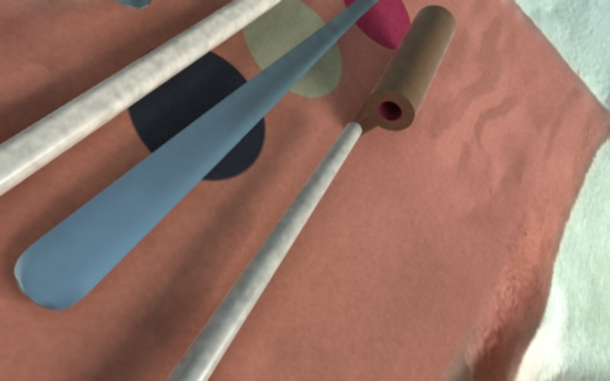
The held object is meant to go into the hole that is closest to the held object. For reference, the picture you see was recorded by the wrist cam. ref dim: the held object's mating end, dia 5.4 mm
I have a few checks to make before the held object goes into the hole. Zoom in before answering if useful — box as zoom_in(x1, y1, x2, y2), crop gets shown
zoom_in(300, 80, 430, 210)
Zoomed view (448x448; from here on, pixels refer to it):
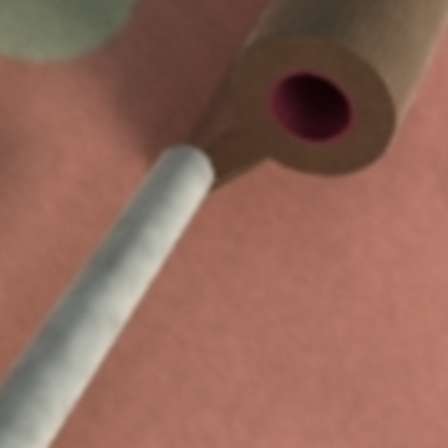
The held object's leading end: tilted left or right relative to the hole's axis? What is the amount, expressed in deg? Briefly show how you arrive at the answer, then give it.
Leading end at (190, 163)
30 mm back along its center line: (24, 413)
If it were straight, that would be at (42, 425)
The difference has a component of 21.8 px left
At about 14.27 px/mm, that's 21.8 / 14.27 = 1.5 mm
Its rear end leans asin(1.5 / 30) = 3° that way, so its leading end points right
So: Right, 3°
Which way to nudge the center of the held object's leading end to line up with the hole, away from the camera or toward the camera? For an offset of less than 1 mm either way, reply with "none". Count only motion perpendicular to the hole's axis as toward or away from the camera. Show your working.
Leading end at (190, 163), hole at (311, 107)
Gap along the axis ≈ 7.5 mm
Pushed straight in, it lands at (222, 107)
Its miss has a component of 41.6 px away from the camera
Scale that way ≈ 9.39 px/mm
Offset = 41.6 / 9.39 = 4.4 mm
So: Toward
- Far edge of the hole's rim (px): (295, 135)
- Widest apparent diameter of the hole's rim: 82 px
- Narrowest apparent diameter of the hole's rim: 63 px
